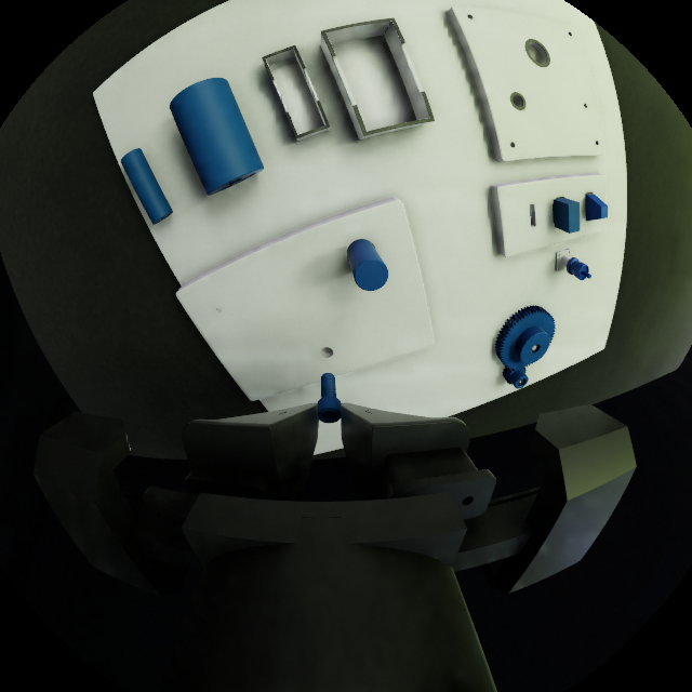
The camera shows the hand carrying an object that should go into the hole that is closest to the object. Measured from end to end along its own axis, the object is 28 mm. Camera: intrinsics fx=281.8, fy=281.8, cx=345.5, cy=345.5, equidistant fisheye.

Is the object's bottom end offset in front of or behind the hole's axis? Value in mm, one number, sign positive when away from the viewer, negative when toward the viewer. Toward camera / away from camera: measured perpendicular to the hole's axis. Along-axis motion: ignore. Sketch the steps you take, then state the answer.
Leading end at (328, 377), hole at (326, 352)
Gap along the axis ≈ 34.7 mm
Pushed straight in, it lands at (326, 343)
Its miss has a component of 9.5 px toward the viewer
Scale that way ≈ 1.19 px/mm
Offset = 9.5 / 1.19 = 8.0 mm
=> -8.0
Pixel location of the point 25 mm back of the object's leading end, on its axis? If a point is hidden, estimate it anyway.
(329, 410)
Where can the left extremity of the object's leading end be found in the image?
(320, 378)
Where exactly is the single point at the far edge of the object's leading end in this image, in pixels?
(328, 383)
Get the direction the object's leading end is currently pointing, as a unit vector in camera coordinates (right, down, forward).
[-0.07, -0.59, 0.81]
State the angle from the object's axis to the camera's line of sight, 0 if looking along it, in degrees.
42 degrees
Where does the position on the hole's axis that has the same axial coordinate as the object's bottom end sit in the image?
(328, 387)
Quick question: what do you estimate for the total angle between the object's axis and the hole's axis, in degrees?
1 degree
